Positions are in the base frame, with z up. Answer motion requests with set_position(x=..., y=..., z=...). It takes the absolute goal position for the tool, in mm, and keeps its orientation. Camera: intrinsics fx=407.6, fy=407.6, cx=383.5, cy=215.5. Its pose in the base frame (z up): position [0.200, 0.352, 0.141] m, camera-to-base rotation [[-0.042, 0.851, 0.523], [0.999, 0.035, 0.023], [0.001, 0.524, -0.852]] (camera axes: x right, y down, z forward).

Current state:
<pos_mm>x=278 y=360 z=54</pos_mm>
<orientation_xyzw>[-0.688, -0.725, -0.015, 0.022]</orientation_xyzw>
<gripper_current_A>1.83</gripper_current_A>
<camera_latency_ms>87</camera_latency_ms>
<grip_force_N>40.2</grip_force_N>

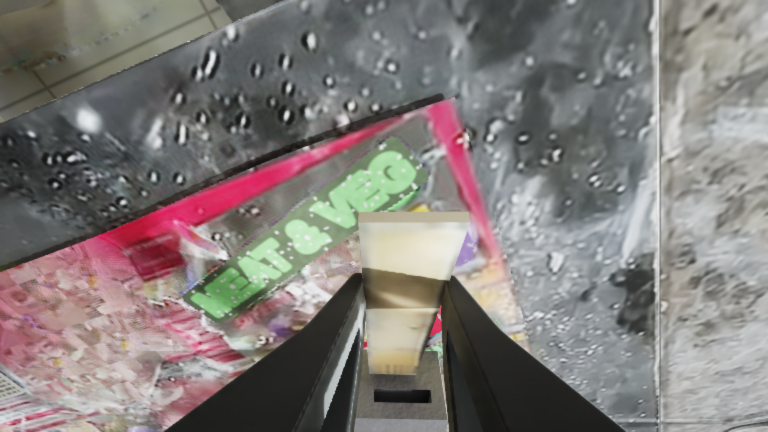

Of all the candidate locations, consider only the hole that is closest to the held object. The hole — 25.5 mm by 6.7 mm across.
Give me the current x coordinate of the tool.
278
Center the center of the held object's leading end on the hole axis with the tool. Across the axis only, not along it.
set_position(x=278, y=364, z=65)
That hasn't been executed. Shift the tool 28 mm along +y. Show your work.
Now at x=278 y=360 z=54
Move by x=0 y=28 z=0
x: 278 + 0 = 278
y: 360 + 28 = 388
z: 54 + 0 = 54
Answer: set_position(x=278, y=388, z=54)
